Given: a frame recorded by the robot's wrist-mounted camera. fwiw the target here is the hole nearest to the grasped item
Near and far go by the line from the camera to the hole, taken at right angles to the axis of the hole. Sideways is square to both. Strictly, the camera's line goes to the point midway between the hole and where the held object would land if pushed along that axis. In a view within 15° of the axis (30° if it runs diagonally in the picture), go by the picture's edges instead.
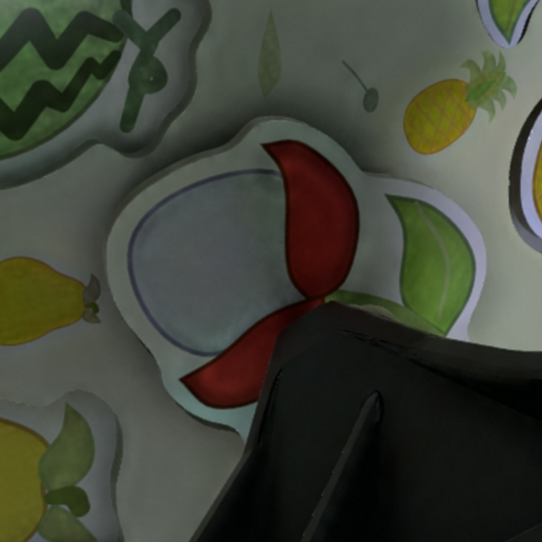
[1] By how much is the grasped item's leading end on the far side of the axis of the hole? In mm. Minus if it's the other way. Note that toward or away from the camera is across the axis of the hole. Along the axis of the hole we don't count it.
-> -5

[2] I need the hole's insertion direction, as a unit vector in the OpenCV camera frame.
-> [-0.47, -0.24, 0.85]

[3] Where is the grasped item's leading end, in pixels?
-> (322, 302)

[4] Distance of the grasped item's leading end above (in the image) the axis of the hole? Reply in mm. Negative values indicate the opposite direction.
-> +1

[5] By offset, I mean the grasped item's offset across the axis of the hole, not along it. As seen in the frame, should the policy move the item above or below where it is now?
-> Below

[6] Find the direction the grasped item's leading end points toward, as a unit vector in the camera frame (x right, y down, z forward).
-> [-0.35, -0.23, 0.91]

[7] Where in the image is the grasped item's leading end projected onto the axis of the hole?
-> (340, 323)

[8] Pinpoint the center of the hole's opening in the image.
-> (323, 310)

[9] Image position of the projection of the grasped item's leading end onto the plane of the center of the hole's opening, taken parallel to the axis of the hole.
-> (305, 290)

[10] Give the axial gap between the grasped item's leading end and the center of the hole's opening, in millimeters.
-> 6 mm

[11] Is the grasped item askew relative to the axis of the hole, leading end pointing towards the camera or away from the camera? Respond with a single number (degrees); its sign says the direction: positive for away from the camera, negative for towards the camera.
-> +6

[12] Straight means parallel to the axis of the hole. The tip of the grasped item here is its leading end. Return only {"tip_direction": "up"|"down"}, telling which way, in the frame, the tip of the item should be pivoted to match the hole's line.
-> {"tip_direction": "down"}
